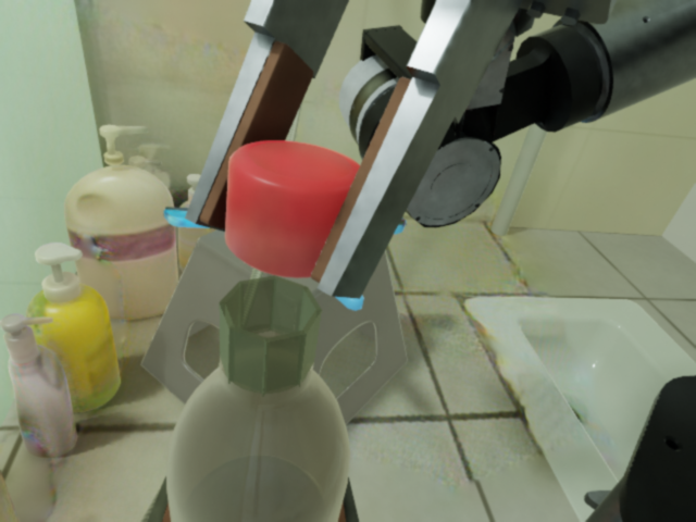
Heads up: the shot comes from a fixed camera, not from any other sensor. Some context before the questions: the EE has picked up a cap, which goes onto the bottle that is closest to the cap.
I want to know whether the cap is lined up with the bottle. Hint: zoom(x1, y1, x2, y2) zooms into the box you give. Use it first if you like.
zoom(160, 120, 420, 380)
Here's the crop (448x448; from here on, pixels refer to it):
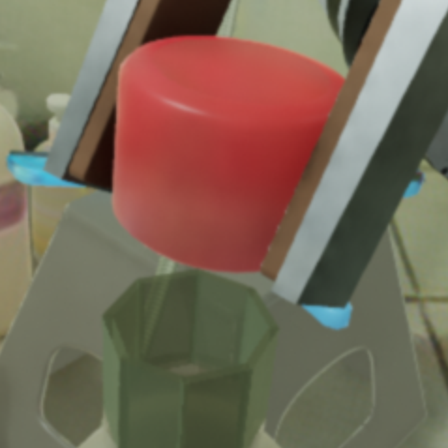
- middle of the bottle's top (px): [191, 320]
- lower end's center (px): [223, 220]
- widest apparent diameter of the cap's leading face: 212 px
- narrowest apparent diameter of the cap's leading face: 105 px
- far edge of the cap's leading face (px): [226, 173]
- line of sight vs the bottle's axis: 49°
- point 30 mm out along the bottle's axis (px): [206, 143]

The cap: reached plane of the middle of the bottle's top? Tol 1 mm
no
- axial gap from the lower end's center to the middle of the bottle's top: 15 mm
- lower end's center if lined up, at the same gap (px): [198, 239]
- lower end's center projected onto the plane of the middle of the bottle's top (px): [215, 299]

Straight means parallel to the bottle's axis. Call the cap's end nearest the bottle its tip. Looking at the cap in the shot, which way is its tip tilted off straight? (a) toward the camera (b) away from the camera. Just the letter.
a

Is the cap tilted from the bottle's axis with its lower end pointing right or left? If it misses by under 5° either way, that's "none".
none

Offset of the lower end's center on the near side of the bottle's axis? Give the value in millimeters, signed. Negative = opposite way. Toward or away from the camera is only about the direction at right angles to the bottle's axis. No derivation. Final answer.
-5

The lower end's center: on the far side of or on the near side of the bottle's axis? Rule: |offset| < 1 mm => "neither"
far side
